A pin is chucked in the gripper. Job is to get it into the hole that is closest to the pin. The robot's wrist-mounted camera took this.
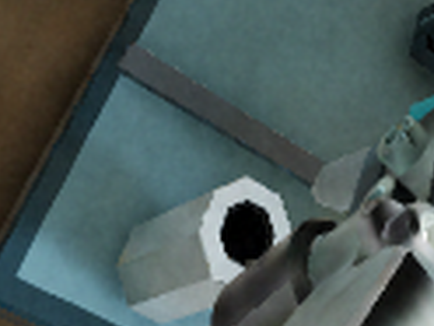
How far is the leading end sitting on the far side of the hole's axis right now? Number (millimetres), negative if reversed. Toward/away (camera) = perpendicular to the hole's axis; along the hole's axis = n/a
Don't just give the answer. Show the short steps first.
Leading end at (323, 190), hole at (247, 233)
Gap along the axis ≈ 24.2 mm
Pushed straight in, it lands at (255, 218)
Its miss has a component of 12.1 px farther from the camera
Scale that way ≈ 3.98 px/mm
Offset = 12.1 / 3.98 = 3.0 mm
Answer: 3.0
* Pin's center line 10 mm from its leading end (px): (349, 181)
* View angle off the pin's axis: 31°
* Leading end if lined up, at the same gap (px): (315, 207)
